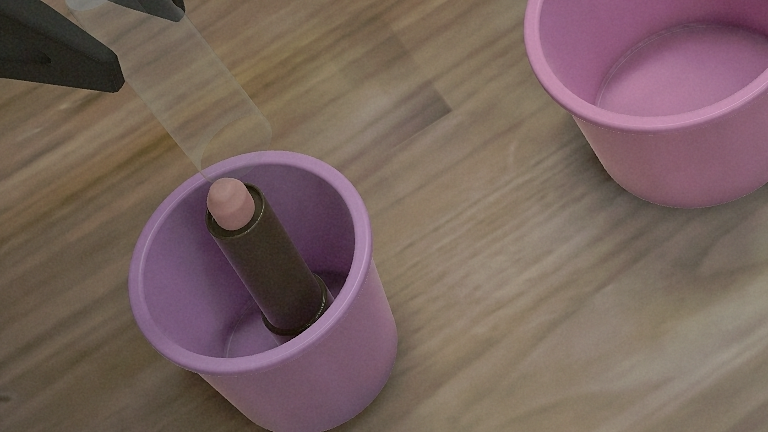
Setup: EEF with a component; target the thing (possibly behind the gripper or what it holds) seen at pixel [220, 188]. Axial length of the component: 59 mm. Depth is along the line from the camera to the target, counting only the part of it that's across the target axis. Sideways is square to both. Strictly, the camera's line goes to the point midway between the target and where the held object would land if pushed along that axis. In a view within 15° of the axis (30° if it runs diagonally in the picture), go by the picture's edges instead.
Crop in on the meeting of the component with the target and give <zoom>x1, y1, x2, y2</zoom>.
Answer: <zoom>150, 50, 320, 220</zoom>
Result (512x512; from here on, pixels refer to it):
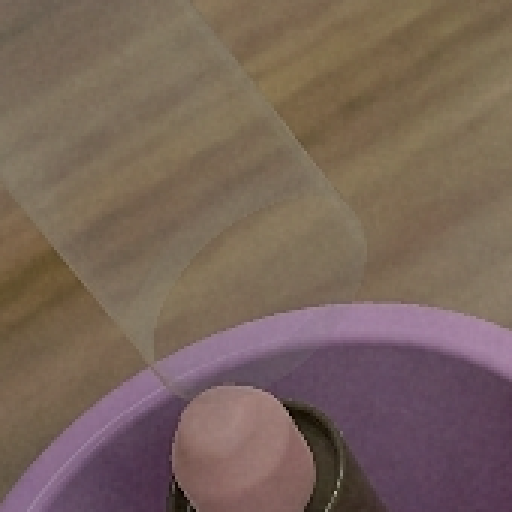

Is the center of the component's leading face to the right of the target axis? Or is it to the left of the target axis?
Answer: Right

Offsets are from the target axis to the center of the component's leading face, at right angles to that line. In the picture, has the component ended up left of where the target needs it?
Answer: No

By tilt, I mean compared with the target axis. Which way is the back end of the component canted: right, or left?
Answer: It's canted left.

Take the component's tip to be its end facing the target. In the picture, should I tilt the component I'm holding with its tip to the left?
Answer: Yes

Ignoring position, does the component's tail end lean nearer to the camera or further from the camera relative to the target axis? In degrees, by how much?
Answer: Further, 12 degrees

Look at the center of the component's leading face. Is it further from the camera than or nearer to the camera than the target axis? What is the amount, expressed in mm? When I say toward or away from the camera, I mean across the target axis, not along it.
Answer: Further, 2.0 mm

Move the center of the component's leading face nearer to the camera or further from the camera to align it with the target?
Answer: Nearer

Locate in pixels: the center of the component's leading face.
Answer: (259, 298)

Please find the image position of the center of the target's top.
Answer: (212, 415)

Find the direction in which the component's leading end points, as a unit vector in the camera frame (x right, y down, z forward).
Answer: [0.45, 0.59, 0.67]

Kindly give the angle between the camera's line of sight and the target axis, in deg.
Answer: 39 degrees

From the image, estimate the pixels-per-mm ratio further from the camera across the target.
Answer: 9.9

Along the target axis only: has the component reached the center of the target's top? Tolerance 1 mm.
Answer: No

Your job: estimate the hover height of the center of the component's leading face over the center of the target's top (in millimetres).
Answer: 6.6 mm

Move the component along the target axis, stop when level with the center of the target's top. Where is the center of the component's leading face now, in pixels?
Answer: (288, 343)

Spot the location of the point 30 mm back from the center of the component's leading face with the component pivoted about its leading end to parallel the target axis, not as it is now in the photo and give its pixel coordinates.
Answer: (119, 77)

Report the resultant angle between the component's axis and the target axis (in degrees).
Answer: 13 degrees
